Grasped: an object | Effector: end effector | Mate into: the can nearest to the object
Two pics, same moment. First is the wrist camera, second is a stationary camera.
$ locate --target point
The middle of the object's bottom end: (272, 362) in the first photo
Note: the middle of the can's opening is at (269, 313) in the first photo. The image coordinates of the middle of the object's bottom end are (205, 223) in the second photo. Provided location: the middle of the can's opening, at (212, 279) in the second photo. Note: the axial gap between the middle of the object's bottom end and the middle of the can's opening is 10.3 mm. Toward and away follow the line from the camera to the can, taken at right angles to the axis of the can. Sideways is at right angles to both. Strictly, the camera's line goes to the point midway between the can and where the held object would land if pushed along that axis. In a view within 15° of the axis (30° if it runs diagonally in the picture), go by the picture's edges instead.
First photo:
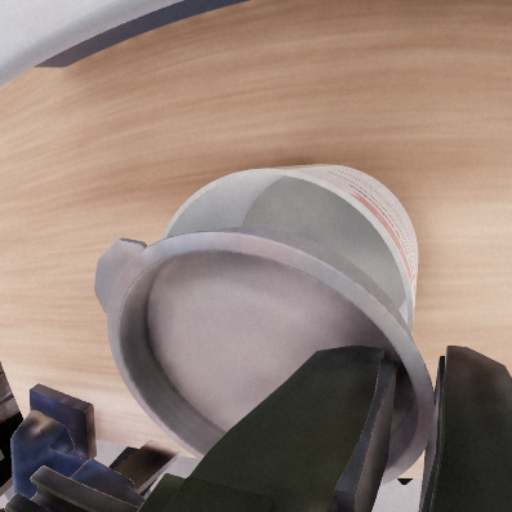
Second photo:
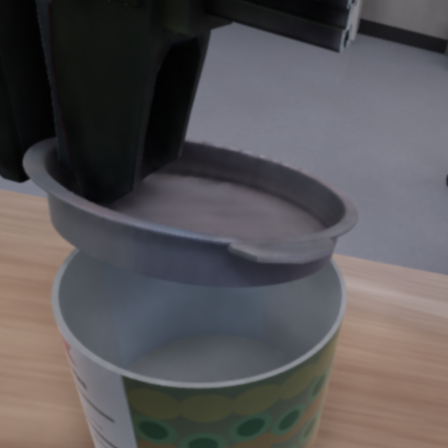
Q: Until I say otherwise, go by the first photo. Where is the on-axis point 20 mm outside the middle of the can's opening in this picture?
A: (231, 352)

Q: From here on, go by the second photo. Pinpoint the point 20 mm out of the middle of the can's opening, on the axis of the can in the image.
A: (211, 203)

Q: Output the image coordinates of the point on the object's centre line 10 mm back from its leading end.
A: (209, 180)

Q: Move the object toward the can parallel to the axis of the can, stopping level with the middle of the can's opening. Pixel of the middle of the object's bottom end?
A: (206, 259)

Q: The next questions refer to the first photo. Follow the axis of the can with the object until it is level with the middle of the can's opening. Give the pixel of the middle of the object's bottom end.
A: (287, 341)

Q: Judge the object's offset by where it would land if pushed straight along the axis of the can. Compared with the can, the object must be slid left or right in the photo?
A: Left

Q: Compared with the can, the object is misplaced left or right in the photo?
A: Right

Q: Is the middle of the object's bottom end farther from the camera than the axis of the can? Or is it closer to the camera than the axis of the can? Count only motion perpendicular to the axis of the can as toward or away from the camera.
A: farther

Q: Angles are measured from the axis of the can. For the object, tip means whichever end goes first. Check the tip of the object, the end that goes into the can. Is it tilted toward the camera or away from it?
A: Toward the camera

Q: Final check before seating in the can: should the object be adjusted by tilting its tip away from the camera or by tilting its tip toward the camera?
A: It should be adjusted by tilting its tip 11° away from the camera.

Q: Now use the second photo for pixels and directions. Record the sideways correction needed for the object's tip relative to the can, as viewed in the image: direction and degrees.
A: Right, 6°
